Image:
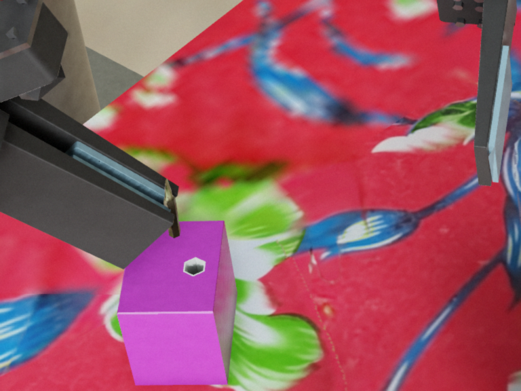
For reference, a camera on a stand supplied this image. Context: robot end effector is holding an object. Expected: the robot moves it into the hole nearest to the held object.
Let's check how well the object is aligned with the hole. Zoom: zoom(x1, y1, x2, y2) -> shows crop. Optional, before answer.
zoom(120, 160, 270, 310)
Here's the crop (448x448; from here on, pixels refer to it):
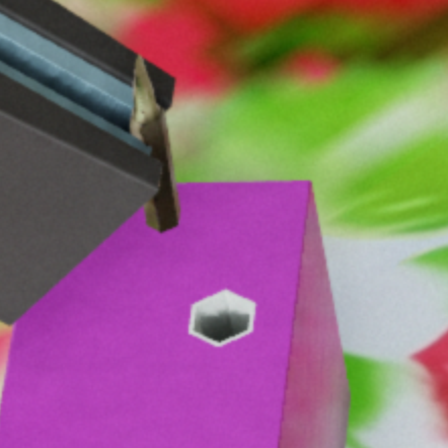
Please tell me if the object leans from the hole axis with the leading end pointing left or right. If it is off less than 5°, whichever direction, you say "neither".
neither
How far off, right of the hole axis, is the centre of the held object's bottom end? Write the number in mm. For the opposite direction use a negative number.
-4.1
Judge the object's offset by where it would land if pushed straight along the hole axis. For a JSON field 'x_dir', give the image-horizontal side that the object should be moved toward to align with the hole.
right
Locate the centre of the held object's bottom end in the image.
[164, 219]
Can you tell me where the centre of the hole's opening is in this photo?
[222, 318]
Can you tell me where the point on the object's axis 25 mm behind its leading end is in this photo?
[138, 63]
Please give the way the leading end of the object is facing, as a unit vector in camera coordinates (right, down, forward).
[0.08, 0.70, 0.71]
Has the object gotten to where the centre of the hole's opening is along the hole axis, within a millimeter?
No
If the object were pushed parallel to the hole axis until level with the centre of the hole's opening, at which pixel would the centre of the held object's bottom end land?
[185, 320]
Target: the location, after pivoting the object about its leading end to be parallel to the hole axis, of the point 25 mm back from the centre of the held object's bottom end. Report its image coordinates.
[131, 65]
